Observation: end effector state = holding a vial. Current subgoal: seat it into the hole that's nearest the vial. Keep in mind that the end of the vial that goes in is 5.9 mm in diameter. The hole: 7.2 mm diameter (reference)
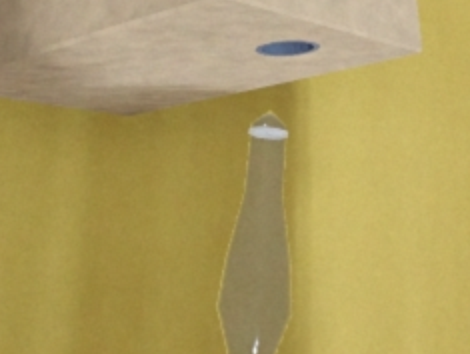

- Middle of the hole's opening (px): (287, 48)
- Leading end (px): (270, 110)
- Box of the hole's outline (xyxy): [261, 42, 314, 54]
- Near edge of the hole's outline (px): (287, 42)
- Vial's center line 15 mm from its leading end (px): (261, 227)
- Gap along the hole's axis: 8.2 mm
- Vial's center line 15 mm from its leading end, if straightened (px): (276, 227)
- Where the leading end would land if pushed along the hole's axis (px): (266, 50)
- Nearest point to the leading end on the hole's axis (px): (291, 108)

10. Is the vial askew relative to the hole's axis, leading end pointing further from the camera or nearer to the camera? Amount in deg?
1° nearer

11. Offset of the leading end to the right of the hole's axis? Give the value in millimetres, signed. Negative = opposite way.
-2.9

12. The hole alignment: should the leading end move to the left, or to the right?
Right

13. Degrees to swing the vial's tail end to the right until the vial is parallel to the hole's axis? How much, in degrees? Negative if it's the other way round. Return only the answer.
8

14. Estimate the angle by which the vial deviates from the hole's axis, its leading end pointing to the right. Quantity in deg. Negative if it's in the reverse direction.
8
